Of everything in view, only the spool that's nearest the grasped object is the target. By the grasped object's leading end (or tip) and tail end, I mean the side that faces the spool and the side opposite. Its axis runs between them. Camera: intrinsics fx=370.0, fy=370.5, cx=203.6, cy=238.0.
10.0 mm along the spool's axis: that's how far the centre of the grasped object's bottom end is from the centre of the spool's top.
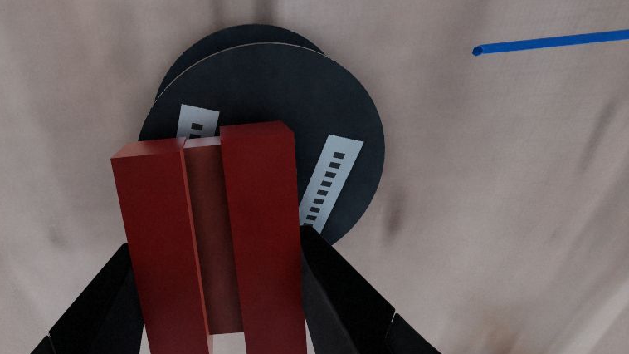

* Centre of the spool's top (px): [257, 180]
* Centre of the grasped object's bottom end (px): [214, 246]
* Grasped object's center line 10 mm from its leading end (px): [213, 262]
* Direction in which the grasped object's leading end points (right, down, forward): [0.03, -0.43, 0.90]
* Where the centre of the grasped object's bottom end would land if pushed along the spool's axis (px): [213, 226]
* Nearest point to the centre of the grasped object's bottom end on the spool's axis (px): [260, 197]
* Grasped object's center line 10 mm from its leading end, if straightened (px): [214, 268]
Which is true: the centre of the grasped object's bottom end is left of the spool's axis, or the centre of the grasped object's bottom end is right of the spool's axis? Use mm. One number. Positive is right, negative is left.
-14.3
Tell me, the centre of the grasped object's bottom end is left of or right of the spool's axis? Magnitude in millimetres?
14.3 mm left
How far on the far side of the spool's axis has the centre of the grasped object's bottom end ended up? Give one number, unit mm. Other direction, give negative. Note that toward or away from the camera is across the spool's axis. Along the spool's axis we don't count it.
14.8
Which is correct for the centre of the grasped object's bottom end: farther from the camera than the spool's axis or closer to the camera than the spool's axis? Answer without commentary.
Farther
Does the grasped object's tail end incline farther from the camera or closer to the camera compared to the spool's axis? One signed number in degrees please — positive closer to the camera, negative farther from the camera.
11
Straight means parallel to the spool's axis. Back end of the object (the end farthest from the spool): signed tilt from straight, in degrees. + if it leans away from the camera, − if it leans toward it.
-11°
